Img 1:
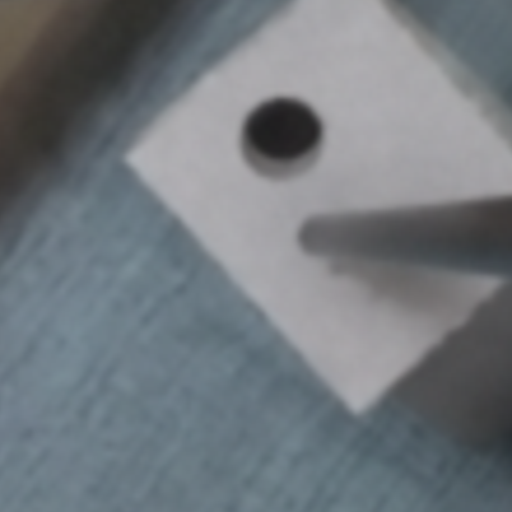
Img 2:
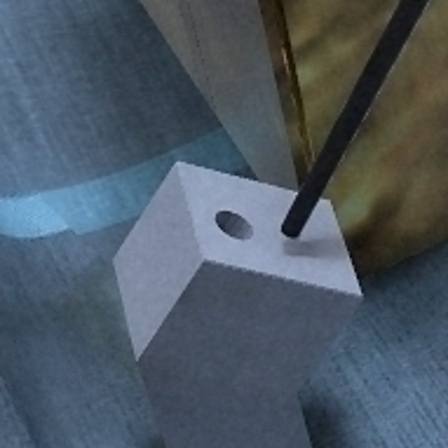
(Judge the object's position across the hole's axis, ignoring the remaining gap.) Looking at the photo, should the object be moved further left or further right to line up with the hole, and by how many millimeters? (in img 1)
Further left, 4 mm

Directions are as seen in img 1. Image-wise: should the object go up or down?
Up

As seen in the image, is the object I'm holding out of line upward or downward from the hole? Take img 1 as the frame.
downward

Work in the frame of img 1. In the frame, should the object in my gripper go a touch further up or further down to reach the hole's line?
up

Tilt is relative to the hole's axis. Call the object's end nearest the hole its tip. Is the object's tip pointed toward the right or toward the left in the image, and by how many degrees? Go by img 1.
Toward the left, 10°

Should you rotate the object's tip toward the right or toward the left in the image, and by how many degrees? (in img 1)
Toward the right, 10°

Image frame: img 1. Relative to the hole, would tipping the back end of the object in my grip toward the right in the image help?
No

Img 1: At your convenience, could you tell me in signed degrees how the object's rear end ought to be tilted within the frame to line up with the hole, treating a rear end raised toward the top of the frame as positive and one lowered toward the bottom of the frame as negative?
-7°

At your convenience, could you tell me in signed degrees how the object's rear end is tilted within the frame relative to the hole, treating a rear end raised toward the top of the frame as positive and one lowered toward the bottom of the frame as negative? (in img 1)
+7°
